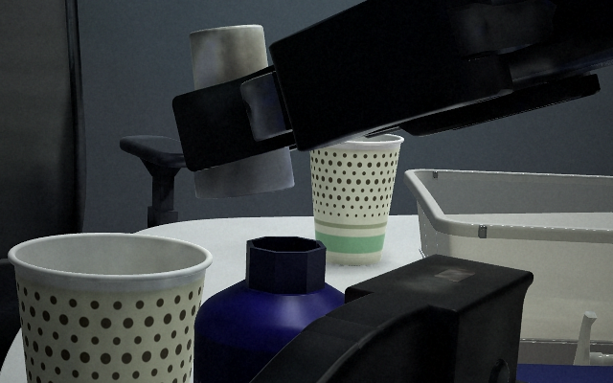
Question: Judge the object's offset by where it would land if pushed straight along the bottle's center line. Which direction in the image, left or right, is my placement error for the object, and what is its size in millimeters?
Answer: Left, 12.2 mm
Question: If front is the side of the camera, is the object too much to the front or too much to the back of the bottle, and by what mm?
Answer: Too much to the back, 7.5 mm.
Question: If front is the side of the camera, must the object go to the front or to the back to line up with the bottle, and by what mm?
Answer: To the front, 7.5 mm.
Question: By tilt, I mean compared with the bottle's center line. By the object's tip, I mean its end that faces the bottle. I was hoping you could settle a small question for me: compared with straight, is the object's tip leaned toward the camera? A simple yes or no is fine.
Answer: Yes
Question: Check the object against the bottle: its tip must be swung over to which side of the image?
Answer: Left
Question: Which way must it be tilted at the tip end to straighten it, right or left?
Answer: left
